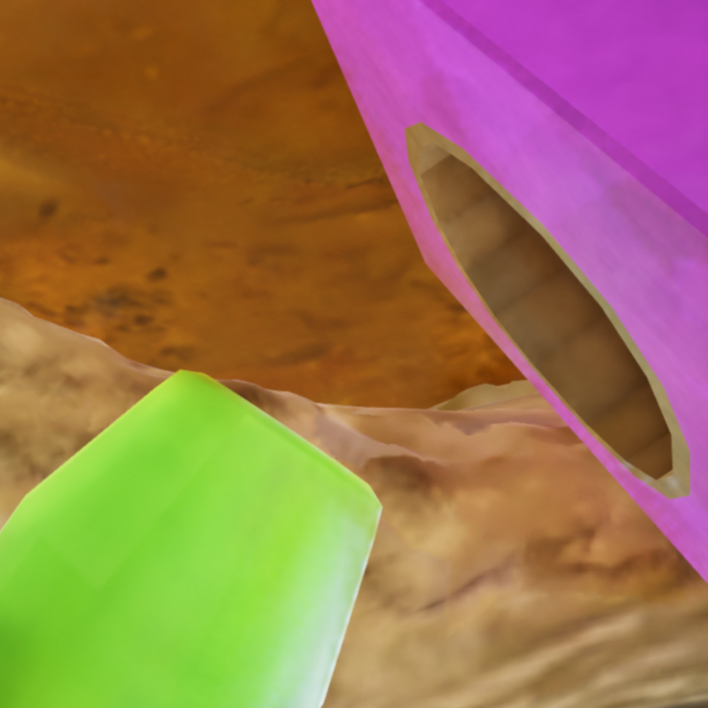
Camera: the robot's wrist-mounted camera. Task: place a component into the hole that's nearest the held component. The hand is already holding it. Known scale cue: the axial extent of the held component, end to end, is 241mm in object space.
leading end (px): (286, 429)
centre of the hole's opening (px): (536, 312)
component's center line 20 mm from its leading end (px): (172, 598)
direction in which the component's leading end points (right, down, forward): [0.56, -0.83, 0.04]
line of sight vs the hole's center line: 78°
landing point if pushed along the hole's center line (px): (512, 273)
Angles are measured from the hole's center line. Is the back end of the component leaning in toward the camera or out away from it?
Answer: toward
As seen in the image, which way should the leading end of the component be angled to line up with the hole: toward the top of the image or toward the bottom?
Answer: bottom
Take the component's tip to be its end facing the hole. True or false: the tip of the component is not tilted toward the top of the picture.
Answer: False
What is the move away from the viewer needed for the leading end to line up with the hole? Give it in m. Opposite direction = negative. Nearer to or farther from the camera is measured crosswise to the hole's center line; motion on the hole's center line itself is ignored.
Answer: 0.002
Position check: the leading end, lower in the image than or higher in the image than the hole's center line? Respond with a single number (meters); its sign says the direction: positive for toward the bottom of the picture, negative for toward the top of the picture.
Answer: -0.004
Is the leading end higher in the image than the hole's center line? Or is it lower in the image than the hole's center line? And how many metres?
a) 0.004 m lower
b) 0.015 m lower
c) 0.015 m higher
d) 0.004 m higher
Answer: d
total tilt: 22°
